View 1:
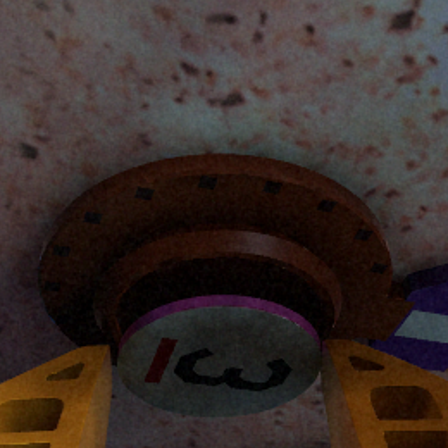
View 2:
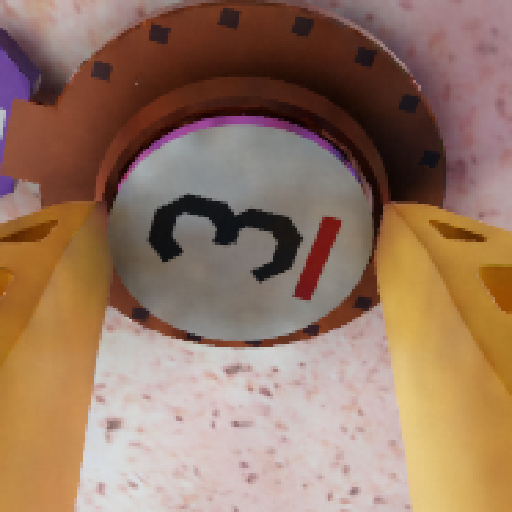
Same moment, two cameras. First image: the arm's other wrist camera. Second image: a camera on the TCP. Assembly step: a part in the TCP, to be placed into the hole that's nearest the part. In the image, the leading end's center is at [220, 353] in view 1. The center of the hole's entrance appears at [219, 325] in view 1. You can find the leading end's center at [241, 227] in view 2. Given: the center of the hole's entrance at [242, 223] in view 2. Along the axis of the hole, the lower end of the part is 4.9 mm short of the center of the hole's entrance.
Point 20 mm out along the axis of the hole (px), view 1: [221, 414]
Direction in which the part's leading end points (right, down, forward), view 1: [-0.07, -0.76, 0.65]
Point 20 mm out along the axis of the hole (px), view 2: [240, 315]
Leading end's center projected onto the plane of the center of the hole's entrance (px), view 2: [241, 208]
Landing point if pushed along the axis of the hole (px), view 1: [220, 332]

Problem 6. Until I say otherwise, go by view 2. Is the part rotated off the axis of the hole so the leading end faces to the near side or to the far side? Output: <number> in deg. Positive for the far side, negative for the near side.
0

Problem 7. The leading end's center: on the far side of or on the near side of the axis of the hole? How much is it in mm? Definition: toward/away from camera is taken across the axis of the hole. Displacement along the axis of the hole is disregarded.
2.8 mm to the near side

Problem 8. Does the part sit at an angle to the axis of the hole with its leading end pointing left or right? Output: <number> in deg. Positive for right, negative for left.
-1

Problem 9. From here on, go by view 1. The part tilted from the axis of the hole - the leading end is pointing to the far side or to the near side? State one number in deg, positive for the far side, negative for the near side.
0
